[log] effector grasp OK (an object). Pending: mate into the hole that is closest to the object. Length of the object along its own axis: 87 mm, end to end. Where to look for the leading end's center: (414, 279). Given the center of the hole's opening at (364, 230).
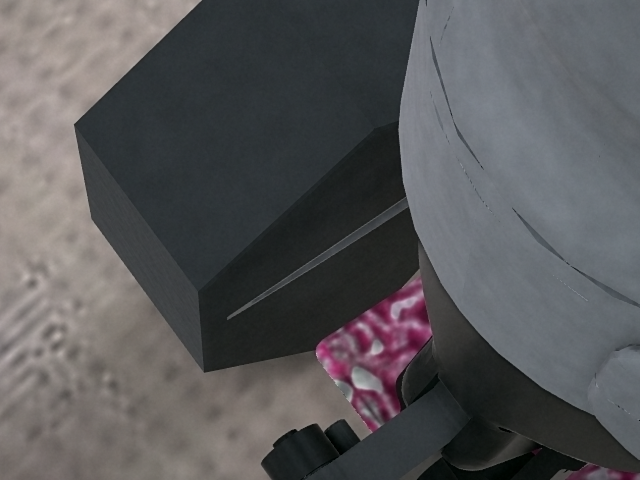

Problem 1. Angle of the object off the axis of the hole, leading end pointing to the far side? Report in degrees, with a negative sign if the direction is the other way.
0
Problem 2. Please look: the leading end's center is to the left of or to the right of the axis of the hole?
Right
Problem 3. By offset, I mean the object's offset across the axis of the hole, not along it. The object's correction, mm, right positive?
-1.9 mm
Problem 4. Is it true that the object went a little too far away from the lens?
No
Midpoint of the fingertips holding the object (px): (541, 436)
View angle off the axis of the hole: 73°
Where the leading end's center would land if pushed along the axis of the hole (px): (368, 221)
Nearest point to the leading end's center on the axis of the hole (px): (410, 288)
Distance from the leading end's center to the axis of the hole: 3.9 mm
